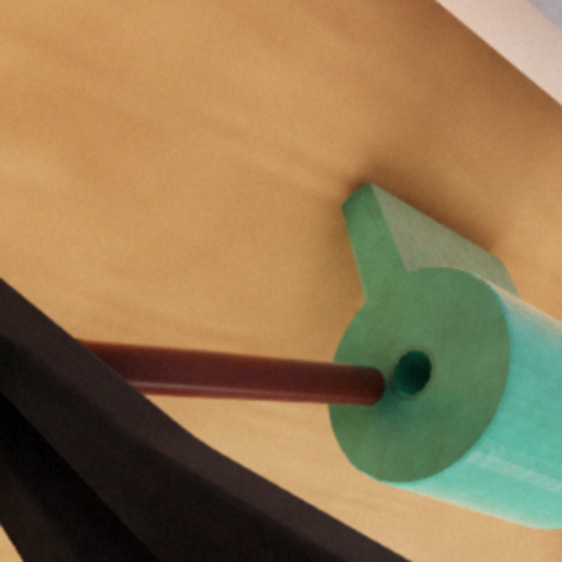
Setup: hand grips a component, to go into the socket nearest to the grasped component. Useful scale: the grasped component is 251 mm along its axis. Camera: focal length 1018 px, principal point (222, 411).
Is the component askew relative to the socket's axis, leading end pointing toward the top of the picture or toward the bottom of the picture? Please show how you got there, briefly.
Leading end at (368, 385)
30 mm back along its center line: (233, 376)
If it were straight, that would be at (231, 332)
The difference has a component of 39.9 px toward the bottom of the picture
At about 7.18 px/mm, that's 39.9 / 7.18 = 5.6 mm
Its tail end leans asin(5.6 / 30) = 11° that way, so its leading end points toward the top of the picture
Answer: Up
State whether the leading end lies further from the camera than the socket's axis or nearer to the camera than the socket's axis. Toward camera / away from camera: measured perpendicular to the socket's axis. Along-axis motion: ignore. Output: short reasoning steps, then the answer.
Leading end at (368, 385), socket at (411, 372)
Gap along the axis ≈ 1.8 mm
Pushed straight in, it lands at (376, 388)
Its miss has a component of 26.9 px further from the camera
Scale that way ≈ 4.77 px/mm
Offset = 26.9 / 4.77 = 5.6 mm
Answer: Further
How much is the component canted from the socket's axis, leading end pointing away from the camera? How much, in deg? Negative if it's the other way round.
6
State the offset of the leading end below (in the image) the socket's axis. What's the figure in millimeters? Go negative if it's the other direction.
4.4
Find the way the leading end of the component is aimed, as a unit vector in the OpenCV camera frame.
[0.73, 0.03, 0.69]
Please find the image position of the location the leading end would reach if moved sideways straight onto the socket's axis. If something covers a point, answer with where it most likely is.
(404, 369)
